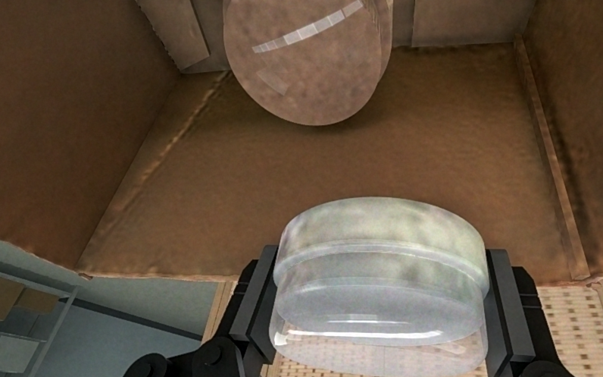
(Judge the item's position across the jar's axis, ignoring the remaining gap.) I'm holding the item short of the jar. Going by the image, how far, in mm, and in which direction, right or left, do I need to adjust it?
36.9 mm, left

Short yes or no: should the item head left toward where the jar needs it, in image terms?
Yes

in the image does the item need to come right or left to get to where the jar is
left

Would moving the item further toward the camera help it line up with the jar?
Yes

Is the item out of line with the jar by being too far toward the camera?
No
